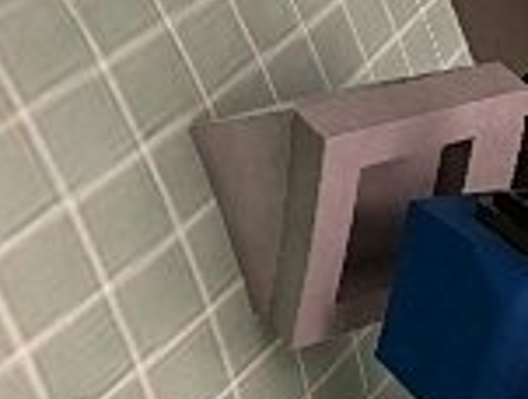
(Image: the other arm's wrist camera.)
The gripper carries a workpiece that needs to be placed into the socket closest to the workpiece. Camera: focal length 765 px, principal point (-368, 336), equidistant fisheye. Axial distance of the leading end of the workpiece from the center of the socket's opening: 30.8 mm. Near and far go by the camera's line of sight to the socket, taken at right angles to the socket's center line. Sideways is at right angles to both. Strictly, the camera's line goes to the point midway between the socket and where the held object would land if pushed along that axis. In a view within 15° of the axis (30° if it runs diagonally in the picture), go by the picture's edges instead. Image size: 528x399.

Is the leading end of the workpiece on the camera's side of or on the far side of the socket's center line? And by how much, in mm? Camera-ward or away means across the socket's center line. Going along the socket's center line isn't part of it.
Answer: Hard to tell from this view: probably between 11 mm to the camera's side and 0 mm. A closer look or another angle would help.
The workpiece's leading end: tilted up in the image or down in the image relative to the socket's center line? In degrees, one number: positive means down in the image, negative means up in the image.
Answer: +11.0
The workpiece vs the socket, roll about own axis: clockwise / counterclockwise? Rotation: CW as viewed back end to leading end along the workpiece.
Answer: clockwise
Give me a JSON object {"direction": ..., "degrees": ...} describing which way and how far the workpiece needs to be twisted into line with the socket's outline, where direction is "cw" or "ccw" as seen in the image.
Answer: {"direction": "ccw", "degrees": 9.6}
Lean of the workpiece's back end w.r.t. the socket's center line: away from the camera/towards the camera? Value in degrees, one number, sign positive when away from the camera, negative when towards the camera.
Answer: -5.5
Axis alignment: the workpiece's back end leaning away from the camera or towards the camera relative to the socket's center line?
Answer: towards
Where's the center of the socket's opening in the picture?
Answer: (406, 223)
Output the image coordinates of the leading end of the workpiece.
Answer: (443, 273)
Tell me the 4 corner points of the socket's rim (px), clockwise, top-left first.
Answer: (360, 167), (474, 136), (441, 269), (333, 305)
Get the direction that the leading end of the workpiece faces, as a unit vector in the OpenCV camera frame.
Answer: [0.13, -0.51, 0.85]
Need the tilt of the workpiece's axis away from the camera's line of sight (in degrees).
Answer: 55.8°
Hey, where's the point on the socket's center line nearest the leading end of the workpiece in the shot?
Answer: (447, 273)
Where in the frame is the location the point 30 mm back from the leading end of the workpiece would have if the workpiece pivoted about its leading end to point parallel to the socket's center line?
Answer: (485, 329)
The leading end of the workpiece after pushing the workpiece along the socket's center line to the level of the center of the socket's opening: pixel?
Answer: (402, 223)
